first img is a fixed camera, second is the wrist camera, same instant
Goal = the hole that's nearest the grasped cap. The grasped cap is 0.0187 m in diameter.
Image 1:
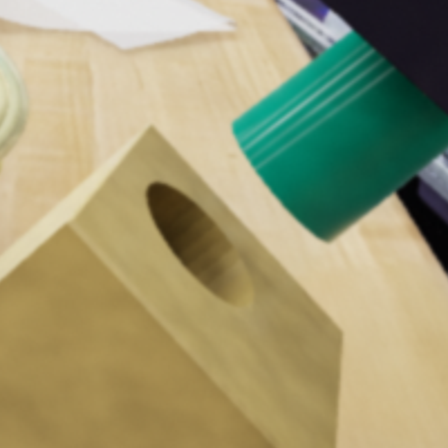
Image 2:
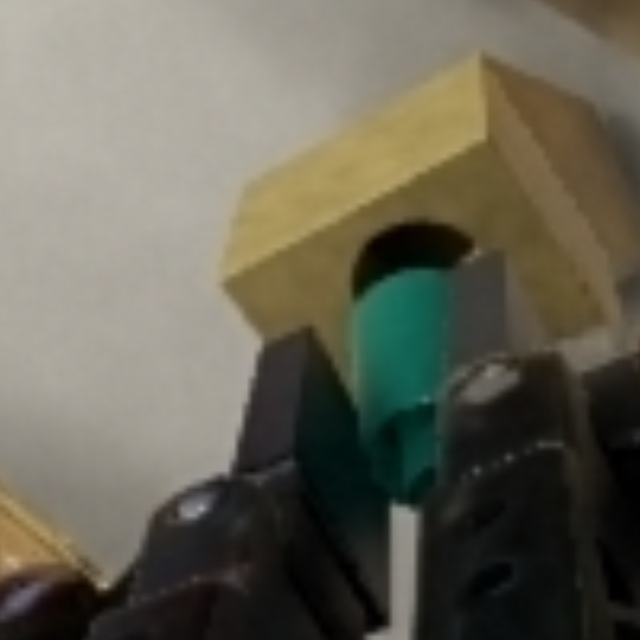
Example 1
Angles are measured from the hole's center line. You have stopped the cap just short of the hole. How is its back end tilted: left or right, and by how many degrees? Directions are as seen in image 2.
Right, 4°

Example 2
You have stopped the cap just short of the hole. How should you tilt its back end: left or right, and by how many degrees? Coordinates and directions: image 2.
Left, 4°
